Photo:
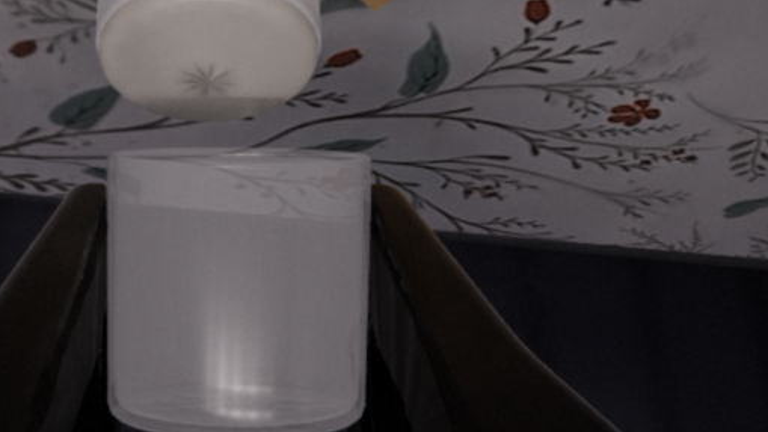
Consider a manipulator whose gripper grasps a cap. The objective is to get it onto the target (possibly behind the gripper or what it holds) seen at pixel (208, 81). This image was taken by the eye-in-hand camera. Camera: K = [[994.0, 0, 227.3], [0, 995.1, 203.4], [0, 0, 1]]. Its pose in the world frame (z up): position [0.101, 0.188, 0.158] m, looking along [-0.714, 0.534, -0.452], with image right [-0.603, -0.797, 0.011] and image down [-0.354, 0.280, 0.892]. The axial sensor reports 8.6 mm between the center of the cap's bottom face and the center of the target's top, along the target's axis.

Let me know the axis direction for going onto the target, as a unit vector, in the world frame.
[0.00, 0.00, -1.00]

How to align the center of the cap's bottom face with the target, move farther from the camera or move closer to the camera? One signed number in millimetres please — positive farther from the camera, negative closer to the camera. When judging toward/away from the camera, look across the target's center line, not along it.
0

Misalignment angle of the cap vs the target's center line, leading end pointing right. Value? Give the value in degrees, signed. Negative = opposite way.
1.3

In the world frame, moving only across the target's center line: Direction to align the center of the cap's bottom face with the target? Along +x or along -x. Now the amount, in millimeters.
+x, 2 mm

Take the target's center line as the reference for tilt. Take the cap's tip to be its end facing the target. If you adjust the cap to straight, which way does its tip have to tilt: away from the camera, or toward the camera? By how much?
Away from the camera, 26.3 degrees

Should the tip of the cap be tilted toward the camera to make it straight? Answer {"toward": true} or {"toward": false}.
{"toward": false}

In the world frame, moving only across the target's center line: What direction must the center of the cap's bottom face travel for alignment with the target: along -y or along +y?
+y

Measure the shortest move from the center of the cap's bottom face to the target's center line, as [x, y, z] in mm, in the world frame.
[2.1, 2.1, 0.0]

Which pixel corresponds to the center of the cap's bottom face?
[239, 156]

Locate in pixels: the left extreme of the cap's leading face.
[107, 154]

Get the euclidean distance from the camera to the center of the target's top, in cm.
10.3 cm

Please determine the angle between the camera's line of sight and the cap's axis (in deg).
86.7°

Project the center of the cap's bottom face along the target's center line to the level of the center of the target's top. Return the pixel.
[237, 83]

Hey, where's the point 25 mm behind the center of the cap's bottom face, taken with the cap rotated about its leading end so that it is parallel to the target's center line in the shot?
[243, 405]
